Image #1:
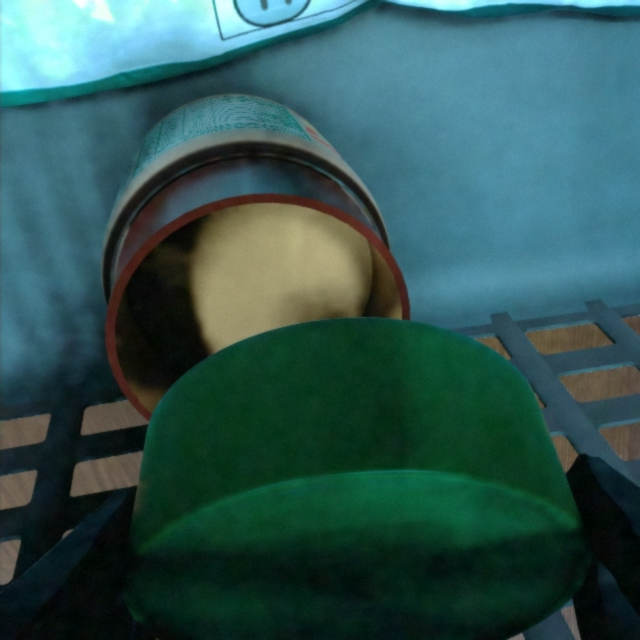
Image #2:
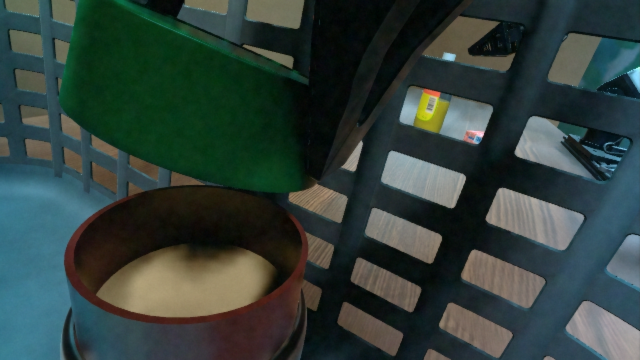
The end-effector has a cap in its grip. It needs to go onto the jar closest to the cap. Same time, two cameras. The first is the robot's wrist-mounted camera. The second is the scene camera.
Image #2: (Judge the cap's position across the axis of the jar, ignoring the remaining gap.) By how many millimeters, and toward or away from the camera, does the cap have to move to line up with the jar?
14.9 mm toward the camera.

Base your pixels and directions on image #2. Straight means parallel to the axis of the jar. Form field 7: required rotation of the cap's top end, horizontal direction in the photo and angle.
Left, 15°

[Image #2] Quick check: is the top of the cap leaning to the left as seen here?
No.

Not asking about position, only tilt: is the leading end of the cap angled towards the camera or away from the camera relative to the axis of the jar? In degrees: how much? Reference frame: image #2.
Towards, 2°

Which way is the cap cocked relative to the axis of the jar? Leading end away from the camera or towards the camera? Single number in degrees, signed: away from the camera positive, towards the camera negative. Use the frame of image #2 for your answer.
-2
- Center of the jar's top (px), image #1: (264, 339)
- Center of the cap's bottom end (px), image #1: (344, 458)
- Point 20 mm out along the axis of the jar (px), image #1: (278, 403)
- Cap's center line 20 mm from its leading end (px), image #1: (355, 572)
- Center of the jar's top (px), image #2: (200, 234)
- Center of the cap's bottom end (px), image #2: (208, 132)
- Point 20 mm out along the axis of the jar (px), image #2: (202, 167)
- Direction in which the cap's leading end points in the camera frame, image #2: [-0.40, 0.87, 0.29]
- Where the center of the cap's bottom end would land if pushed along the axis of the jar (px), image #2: (205, 206)
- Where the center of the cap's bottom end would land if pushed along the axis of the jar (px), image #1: (318, 377)

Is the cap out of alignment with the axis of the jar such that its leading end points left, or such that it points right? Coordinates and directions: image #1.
Right

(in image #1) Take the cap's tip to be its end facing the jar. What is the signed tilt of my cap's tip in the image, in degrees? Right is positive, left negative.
10°

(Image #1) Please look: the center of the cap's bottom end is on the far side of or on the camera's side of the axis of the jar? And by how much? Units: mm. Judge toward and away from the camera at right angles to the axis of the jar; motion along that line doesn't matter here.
Far side, 12.3 mm
